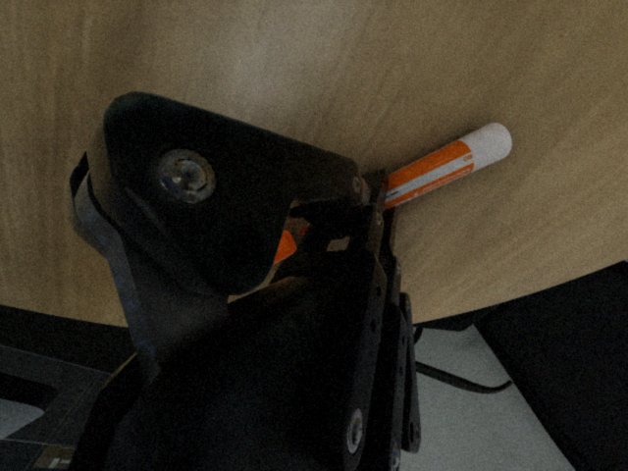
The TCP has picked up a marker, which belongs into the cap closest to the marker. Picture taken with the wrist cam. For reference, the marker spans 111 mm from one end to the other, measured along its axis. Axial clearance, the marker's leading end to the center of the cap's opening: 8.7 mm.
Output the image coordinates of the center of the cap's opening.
(290, 240)

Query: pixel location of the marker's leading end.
(301, 233)

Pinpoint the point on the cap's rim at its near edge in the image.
(287, 242)

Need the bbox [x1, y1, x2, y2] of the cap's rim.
[285, 231, 295, 250]

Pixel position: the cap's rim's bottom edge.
(295, 250)

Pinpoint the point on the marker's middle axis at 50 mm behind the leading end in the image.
(379, 195)

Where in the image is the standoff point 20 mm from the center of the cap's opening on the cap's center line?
(319, 227)

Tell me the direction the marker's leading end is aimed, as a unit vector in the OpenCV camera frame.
[-0.89, 0.42, 0.19]

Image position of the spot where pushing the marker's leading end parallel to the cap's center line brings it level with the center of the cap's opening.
(288, 239)

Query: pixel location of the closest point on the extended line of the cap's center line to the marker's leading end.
(302, 235)

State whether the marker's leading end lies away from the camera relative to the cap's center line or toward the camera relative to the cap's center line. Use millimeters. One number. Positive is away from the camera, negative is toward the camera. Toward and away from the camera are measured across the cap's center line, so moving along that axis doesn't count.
-2.1

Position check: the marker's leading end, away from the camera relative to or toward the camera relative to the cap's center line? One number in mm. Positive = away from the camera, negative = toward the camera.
-2.1

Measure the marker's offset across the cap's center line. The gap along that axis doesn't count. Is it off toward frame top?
Yes

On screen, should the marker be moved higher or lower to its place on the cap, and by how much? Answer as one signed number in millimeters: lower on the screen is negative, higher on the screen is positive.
-1.6 mm
